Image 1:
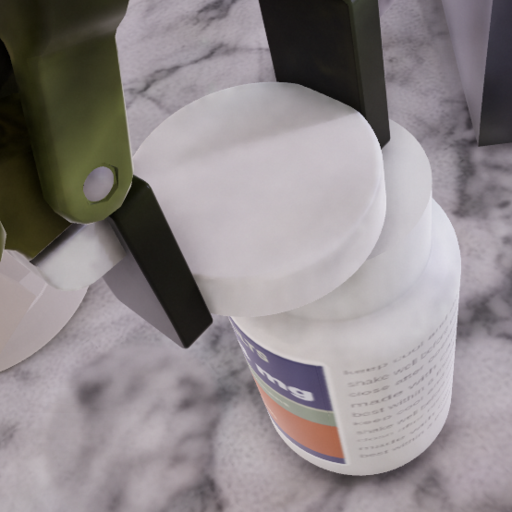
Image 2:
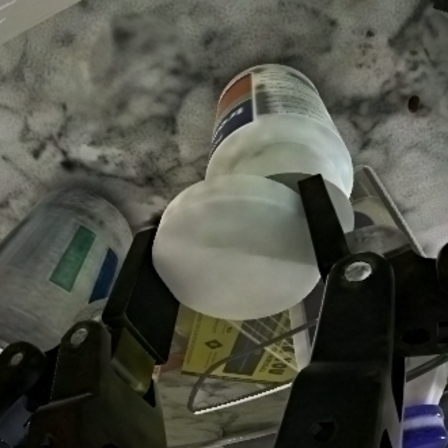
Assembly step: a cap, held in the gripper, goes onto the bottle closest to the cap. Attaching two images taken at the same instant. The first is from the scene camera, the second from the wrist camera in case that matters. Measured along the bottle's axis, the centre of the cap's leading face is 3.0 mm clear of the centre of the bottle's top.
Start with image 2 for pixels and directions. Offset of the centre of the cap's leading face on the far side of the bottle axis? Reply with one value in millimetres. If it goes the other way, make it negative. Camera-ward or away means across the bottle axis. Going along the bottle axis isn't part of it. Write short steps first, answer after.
Image 2: leading end at (238, 242), bottle at (287, 231)
Image 1: leading end at (257, 209), bottle at (321, 181)
Let g be the gap along the axis, d the offset away from image 2's camera, and s the offset to the right in image 2
s ≈ -14.2 mm
In image 2 it looks 1.2 mm out along the axis: 0.64 g + 0.76 d + 0.07 s = 1.2
In image 1 it looks -3.2 mm out along the axis: 0.65 g - 0.67 d + 0.34 s = -3.2
Solving: g = 2.9 mm, d = 0.4 mm
Answer: +0.4
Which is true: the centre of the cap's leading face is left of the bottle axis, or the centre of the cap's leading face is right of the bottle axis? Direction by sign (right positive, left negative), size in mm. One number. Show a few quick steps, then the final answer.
Leading end at (238, 242), bottle at (287, 231)
Gap along the axis ≈ 3.0 mm
Pushed straight on, it lands at (239, 236)
Its miss has a component of 48.3 px left
Scale that way ≈ 3.41 px/mm
Offset = 48.3 / 3.41 = 14.2 mm
Answer: -14.2
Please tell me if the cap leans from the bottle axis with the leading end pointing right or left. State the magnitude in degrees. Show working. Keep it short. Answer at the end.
Leading end at (238, 242)
10 mm back along its center line: (238, 266)
If it were straight, that would be at (238, 266)
The difference has a component of 0.2 px left
At about 3.74 px/mm, that's 0.2 / 3.74 = 0.1 mm
Its rear end leans asin(0.1 / 10) = 1° that way, so its leading end points right
Answer: 1° right
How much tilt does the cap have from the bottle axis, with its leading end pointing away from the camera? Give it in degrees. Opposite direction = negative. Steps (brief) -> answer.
If it were straight, the cap would be seen about 41° from end-on
It's seen about 40° from end-on
Its rear end leans 41 - 40 = 1° toward the camera, so its leading end points away from the camera
Answer: +1
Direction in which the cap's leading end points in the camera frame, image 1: [0.24, 0.60, 0.77]
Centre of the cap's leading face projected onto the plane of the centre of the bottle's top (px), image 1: (260, 219)
